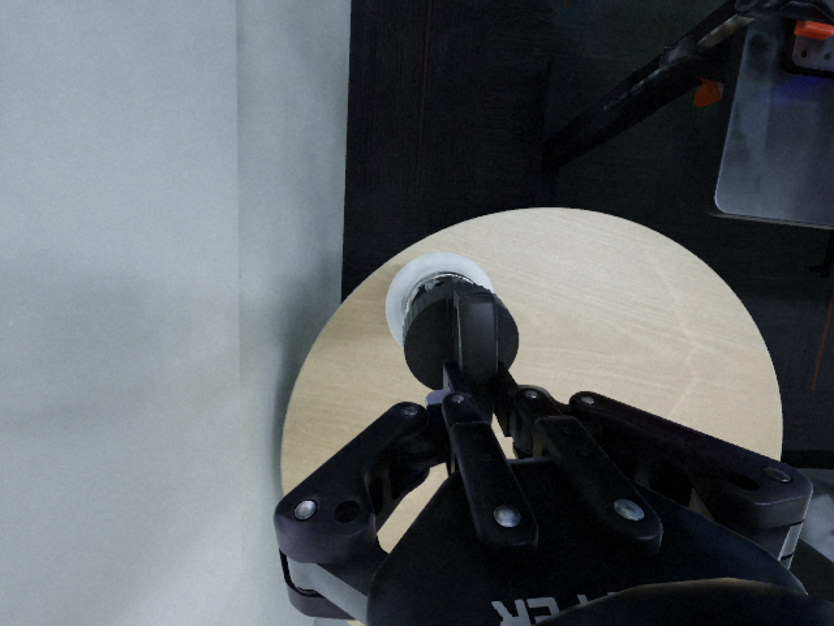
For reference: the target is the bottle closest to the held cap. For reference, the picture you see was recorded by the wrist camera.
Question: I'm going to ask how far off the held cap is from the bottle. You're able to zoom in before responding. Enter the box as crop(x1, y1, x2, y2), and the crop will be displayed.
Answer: crop(350, 210, 570, 430)
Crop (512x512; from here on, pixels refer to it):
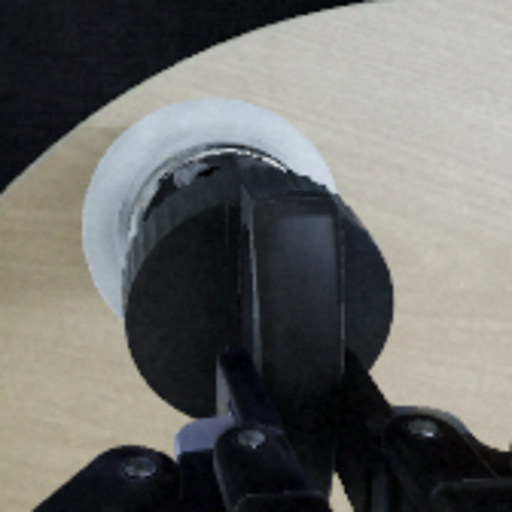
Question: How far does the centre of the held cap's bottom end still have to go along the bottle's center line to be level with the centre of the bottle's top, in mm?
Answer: Unclear from nearly end-on: roughly 17 to 41 mm. A look from the side would settle it.
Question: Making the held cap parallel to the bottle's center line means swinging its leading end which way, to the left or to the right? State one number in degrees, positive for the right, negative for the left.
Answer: 1
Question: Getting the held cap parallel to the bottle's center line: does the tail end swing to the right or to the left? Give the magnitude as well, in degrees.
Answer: left, 1°
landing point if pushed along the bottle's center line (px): (236, 270)
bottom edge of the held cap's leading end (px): (239, 387)
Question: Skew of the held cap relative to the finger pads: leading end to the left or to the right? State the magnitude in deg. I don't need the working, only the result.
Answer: left, 1°
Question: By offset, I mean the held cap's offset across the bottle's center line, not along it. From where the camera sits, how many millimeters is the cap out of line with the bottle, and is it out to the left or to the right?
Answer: 3 mm, to the right
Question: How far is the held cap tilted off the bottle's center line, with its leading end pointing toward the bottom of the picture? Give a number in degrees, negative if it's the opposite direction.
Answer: -17
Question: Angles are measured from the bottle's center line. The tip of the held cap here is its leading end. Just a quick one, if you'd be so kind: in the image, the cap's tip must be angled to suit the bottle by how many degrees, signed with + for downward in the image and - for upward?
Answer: +17°
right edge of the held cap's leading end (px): (370, 280)
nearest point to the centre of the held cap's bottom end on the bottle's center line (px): (237, 254)
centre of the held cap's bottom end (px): (246, 282)
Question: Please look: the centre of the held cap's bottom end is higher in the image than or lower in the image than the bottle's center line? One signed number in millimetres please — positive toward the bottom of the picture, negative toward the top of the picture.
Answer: 8
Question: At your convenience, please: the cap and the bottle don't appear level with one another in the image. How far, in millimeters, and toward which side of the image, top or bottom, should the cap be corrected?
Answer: Toward the top, 8 mm
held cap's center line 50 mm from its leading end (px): (285, 388)
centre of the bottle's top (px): (227, 244)
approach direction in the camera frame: [-0.04, -0.13, 0.99]
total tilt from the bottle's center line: 17°
